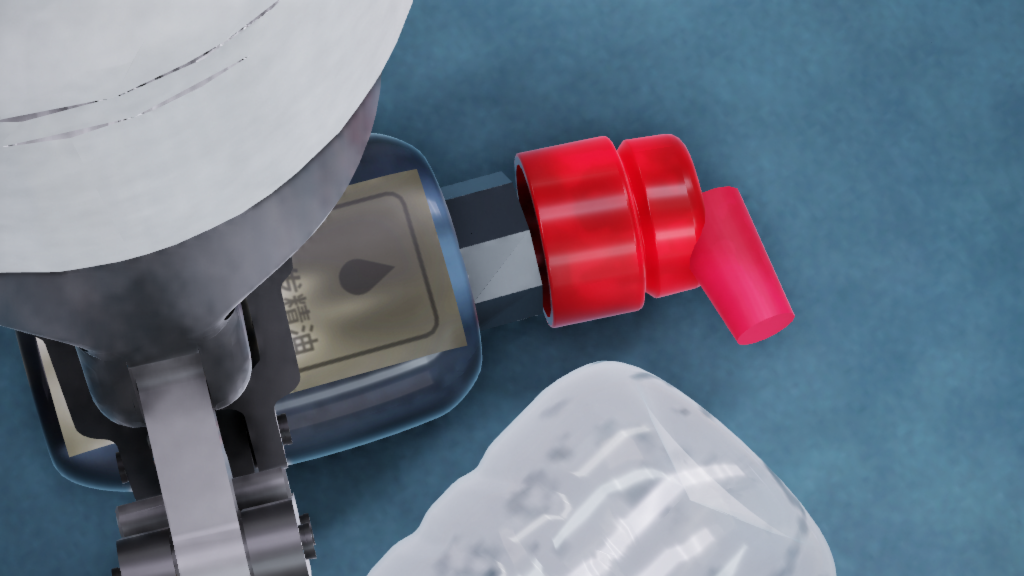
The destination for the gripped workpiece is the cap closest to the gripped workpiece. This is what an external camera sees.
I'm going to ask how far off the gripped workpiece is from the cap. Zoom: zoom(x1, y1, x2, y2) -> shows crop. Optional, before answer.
zoom(210, 100, 600, 490)
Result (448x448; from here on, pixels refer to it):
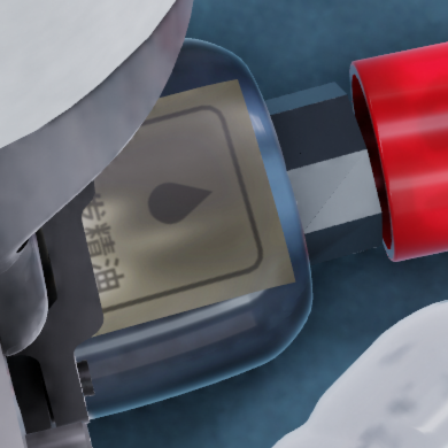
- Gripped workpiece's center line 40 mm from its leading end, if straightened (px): (100, 215)
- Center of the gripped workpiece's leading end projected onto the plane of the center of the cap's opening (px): (372, 160)
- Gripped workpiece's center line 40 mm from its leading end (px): (105, 232)
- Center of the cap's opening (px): (371, 162)
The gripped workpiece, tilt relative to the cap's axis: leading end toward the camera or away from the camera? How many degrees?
Away, 3°
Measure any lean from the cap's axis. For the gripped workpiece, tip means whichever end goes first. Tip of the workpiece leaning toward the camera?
No
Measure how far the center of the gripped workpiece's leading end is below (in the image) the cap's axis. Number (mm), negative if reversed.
0
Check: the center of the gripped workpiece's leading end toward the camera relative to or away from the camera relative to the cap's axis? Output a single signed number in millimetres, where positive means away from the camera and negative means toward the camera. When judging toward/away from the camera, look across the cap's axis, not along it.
-2
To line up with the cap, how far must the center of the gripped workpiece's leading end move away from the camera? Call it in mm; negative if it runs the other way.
2
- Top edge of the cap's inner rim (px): (353, 73)
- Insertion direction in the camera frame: [0.98, -0.20, 0.09]
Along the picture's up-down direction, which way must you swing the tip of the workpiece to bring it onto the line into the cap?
Downward
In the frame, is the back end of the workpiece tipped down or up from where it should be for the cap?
down
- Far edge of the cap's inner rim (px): (363, 163)
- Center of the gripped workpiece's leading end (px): (358, 163)
